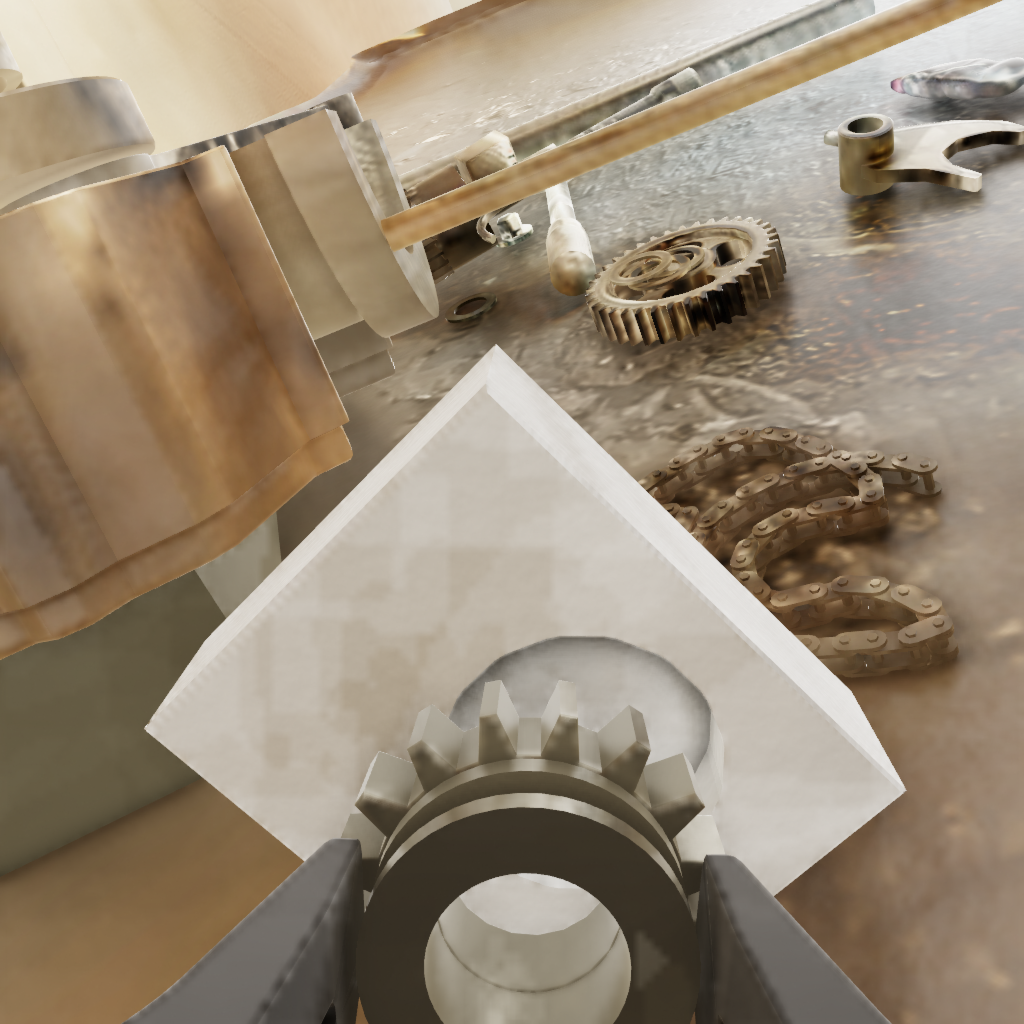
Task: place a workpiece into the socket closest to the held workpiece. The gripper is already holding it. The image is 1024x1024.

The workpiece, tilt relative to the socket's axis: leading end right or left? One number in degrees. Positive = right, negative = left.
-0.2
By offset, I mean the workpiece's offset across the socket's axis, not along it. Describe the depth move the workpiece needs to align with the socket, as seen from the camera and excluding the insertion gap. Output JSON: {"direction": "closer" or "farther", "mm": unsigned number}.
{"direction": "farther", "mm": 11}
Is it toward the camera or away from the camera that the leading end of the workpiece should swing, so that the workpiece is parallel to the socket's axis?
Toward
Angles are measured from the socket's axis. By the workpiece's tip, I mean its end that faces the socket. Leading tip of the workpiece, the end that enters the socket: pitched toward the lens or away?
Away
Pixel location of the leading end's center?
(530, 854)
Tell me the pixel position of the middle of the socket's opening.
(580, 767)
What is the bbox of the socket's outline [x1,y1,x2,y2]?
[438, 636, 724, 888]
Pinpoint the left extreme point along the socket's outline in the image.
(437, 768)
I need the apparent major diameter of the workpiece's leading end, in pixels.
367
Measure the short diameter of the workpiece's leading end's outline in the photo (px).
341
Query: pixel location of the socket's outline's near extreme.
(579, 634)
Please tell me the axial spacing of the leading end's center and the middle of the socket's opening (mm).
37
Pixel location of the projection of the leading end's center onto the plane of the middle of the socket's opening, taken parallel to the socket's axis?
(534, 697)
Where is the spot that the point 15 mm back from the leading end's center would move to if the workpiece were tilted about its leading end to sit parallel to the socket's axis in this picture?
(528, 948)
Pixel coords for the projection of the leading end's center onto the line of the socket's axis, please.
(589, 939)
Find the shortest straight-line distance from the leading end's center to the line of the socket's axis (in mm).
12
